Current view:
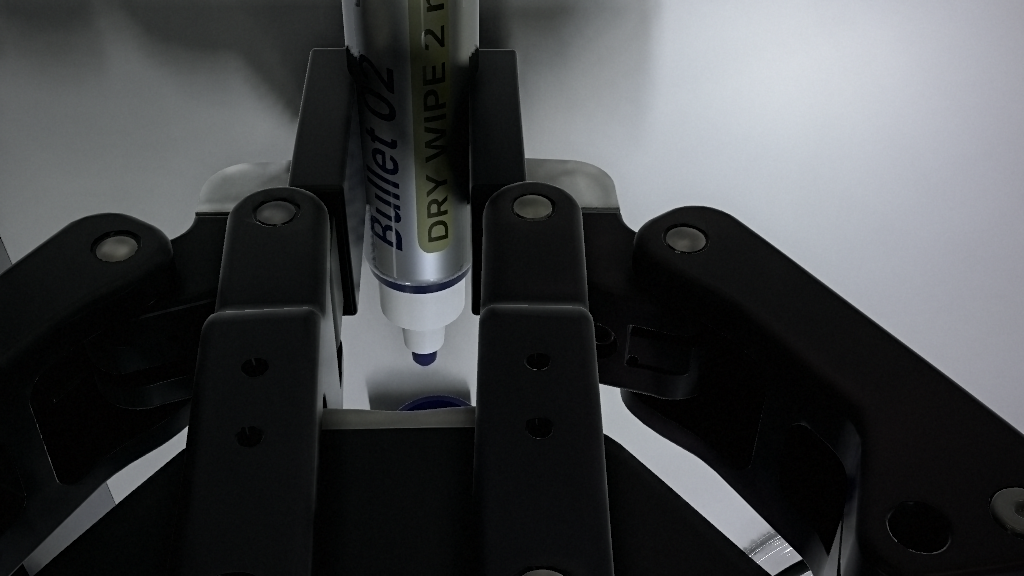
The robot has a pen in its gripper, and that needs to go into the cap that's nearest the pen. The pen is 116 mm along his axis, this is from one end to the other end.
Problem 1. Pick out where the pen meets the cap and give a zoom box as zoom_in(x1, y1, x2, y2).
zoom_in(310, 200, 660, 550)
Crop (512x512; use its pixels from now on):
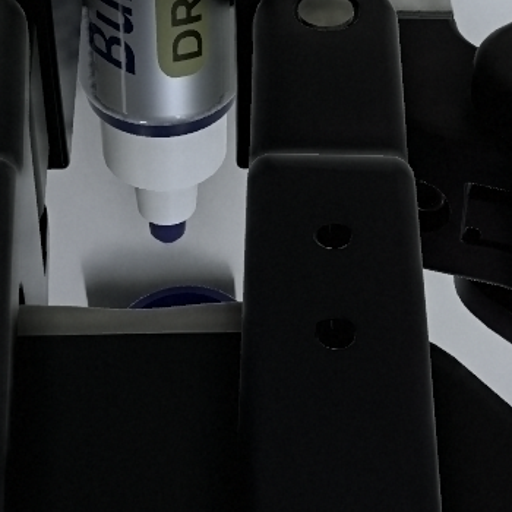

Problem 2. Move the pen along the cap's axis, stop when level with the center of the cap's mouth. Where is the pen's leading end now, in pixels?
(181, 338)

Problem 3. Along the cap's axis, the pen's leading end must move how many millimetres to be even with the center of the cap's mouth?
17.0 mm

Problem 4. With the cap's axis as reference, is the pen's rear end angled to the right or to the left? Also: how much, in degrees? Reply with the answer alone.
4 degrees right

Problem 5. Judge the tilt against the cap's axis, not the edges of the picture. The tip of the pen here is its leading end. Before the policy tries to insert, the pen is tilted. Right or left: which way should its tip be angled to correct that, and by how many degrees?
Right, 4 degrees

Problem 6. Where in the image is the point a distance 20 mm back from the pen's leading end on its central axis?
(163, 123)

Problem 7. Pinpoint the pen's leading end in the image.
(168, 246)

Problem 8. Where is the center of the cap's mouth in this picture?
(181, 336)

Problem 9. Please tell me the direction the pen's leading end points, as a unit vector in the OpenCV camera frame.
[-0.02, 0.75, 0.66]

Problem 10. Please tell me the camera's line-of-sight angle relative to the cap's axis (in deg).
42
